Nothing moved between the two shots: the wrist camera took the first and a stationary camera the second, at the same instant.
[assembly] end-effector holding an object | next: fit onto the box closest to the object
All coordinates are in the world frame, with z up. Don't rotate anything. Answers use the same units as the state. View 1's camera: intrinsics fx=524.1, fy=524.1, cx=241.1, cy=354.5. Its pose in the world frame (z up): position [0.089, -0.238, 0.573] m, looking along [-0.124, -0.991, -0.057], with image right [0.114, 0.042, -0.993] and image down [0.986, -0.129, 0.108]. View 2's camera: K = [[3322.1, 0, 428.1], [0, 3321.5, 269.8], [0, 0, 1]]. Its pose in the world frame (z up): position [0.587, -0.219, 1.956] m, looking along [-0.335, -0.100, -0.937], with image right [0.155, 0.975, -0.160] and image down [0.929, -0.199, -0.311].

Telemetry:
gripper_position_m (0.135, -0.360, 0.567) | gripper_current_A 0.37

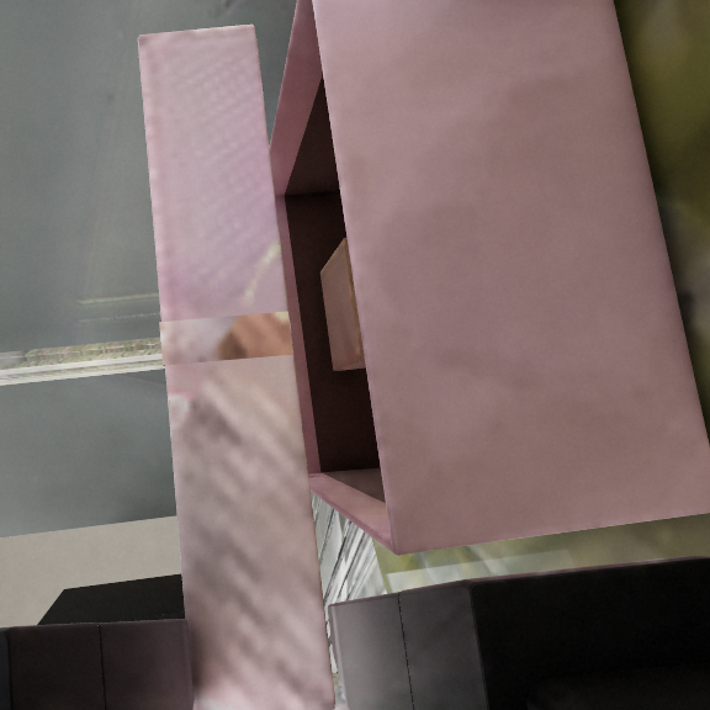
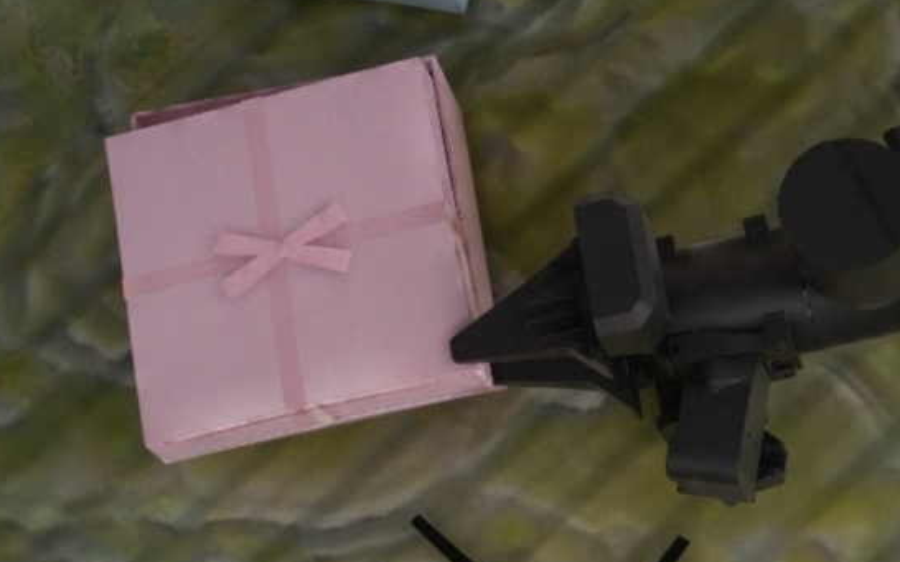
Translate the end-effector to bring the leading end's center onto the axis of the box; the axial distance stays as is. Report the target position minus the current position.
(-0.025, 0.002, 0.000)
